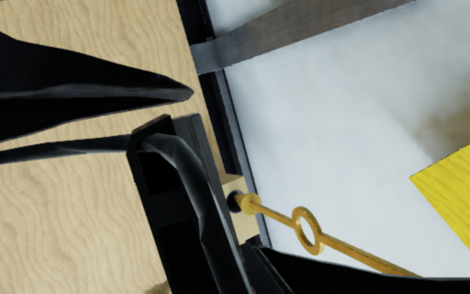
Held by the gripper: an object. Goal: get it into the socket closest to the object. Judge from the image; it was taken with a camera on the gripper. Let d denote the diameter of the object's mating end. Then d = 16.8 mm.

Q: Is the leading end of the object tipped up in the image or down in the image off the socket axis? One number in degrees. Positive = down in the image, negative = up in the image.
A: -5
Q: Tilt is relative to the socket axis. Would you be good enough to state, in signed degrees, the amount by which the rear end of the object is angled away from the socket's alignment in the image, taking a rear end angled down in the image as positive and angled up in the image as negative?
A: +5°
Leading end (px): [234, 196]
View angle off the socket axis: 30°
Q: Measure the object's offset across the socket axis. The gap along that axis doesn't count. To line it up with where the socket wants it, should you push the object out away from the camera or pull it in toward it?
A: Push out
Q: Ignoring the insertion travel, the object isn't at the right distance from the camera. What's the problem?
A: It's too close to the camera.
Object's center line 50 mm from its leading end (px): [260, 208]
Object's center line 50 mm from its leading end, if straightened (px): [269, 203]
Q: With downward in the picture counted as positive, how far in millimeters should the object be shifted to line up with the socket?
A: +3.9 mm
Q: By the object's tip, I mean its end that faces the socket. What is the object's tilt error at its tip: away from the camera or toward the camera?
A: The tip is off by 8° away from the camera.
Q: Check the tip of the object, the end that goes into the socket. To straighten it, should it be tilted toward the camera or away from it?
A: Toward the camera
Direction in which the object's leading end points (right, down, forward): [-0.35, -0.05, 0.93]
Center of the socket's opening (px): [236, 201]
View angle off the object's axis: 23°
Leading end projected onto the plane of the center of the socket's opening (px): [233, 196]
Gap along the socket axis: 2.4 mm
